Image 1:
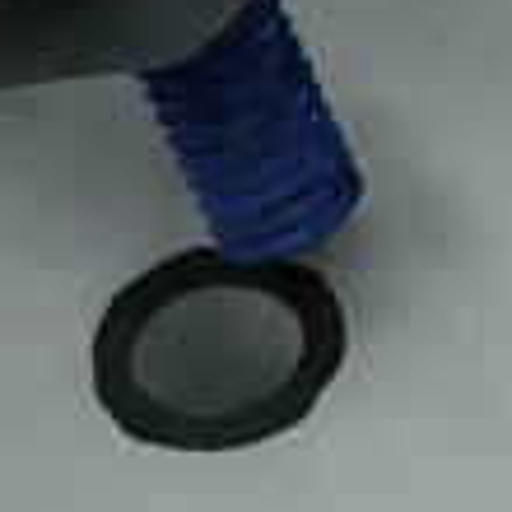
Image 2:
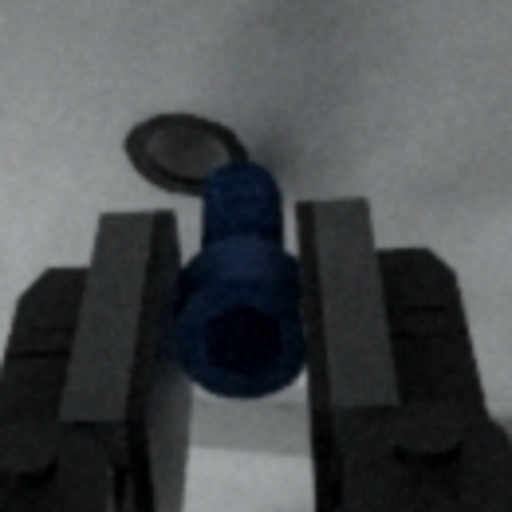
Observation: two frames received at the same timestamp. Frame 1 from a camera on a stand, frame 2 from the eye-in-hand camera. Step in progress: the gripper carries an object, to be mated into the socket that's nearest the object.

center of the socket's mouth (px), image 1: [214, 342]
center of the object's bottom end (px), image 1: [291, 219]
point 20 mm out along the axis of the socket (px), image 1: [130, 46]
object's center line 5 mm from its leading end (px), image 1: [251, 135]
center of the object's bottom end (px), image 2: [242, 196]
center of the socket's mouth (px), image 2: [187, 155]
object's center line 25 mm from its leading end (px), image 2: [240, 320]
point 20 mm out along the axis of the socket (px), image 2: [152, 306]
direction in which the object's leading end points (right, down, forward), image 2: [0.03, -0.43, 0.90]
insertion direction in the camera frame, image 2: [0.17, -0.73, 0.67]
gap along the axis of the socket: 0.35 cm
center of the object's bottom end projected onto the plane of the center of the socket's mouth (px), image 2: [247, 171]
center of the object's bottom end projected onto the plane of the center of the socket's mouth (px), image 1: [302, 265]

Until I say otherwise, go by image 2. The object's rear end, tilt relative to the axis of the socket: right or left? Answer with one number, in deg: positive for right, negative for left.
4

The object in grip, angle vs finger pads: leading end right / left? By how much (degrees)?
0°

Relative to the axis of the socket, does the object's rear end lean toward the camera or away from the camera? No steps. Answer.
toward

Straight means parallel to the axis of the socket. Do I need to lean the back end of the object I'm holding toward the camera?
No.

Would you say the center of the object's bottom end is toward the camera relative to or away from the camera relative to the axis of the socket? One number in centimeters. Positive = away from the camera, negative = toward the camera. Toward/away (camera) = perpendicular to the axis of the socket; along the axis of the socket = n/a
0.05

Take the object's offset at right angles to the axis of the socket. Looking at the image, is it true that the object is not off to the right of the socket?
No

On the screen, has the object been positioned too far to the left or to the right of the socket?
It has been positioned too far to the right.
